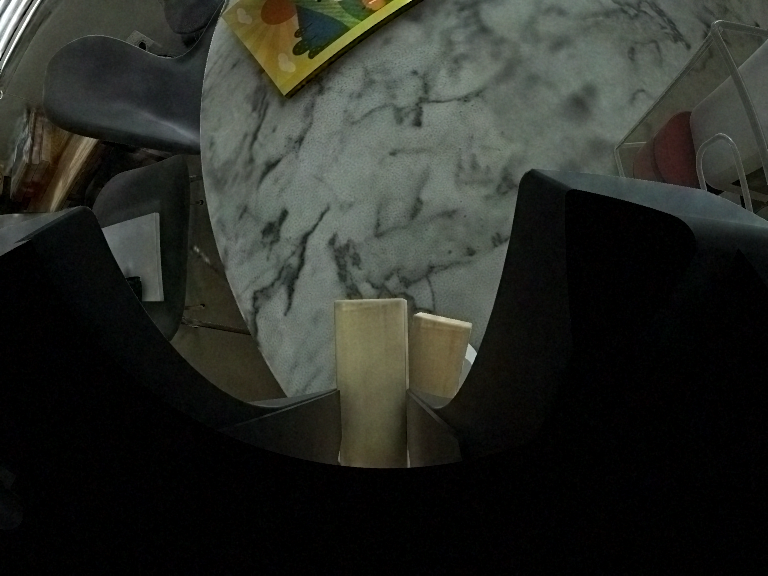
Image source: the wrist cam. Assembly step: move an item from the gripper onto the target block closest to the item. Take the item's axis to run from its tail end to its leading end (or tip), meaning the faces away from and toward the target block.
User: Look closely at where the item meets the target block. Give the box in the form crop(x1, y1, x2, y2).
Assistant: crop(250, 210, 570, 530)
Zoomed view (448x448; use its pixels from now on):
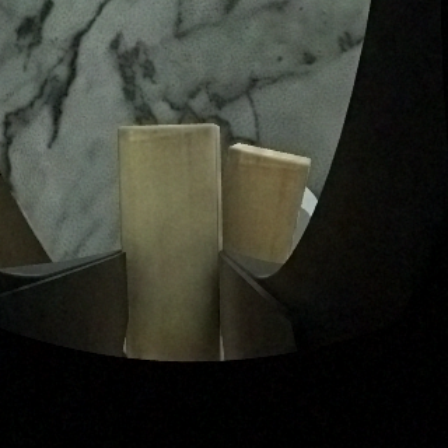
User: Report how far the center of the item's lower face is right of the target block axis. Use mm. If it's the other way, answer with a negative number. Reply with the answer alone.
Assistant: -14.3
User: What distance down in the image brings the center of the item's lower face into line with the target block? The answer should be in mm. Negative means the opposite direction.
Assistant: +8.1
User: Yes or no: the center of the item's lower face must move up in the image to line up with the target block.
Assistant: no
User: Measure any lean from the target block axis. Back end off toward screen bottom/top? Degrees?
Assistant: Toward screen top, 5°
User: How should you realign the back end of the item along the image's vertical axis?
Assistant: Tilt it down
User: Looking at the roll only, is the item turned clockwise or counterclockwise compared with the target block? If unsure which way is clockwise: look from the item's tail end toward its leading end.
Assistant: counterclockwise
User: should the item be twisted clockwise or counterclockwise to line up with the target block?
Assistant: clockwise
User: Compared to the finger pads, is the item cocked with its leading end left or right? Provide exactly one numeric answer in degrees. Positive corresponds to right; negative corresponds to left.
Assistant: +6
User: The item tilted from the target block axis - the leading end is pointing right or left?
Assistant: left
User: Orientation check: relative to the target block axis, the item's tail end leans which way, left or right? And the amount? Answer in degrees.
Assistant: right, 9°
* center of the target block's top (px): (242, 274)
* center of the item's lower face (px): (178, 264)
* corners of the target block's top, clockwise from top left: (226, 145), (310, 163), (253, 385), (181, 364)
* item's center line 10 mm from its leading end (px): (172, 273)
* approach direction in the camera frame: [0.30, -0.01, 0.96]
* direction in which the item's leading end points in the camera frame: [0.13, 0.07, 0.99]
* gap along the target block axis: 18.5 mm
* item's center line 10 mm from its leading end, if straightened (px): (166, 276)
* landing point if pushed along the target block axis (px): (197, 246)
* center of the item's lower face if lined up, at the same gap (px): (228, 297)
